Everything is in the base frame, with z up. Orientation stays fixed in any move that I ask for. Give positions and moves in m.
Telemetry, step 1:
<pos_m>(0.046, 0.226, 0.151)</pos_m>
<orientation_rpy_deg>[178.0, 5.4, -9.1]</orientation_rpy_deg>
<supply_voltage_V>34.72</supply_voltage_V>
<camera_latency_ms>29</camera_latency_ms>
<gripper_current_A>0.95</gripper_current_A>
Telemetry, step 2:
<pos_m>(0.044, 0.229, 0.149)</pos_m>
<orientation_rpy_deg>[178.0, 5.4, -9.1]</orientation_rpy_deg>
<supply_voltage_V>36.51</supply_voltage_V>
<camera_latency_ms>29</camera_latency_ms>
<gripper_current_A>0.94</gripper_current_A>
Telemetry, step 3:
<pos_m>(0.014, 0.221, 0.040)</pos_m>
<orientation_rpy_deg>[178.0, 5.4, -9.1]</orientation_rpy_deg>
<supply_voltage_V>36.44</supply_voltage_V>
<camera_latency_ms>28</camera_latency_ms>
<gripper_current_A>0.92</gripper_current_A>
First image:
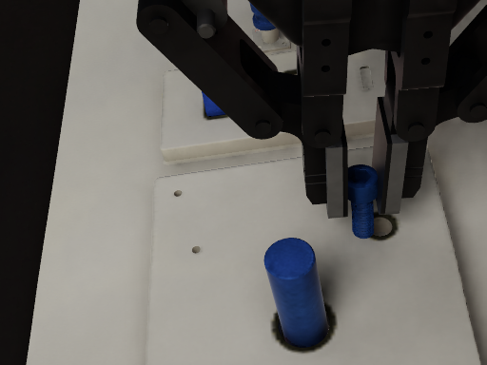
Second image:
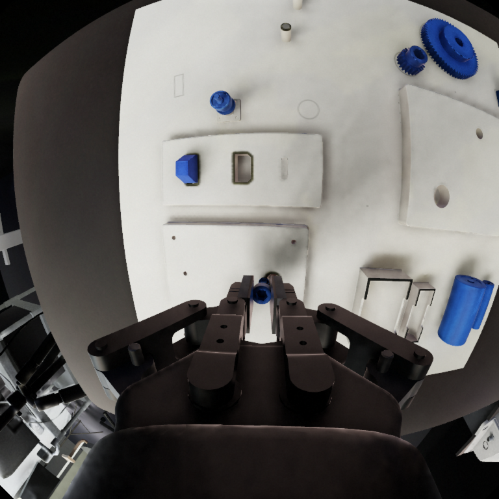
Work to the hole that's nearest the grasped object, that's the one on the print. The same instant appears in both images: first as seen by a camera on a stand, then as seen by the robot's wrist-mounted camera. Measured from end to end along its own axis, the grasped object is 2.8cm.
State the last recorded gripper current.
0.92 A
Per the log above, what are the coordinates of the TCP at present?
(0.014, 0.221, 0.040)
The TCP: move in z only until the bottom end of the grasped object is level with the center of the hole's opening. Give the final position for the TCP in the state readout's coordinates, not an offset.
(0.014, 0.221, 0.039)
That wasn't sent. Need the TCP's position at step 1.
(0.046, 0.226, 0.151)
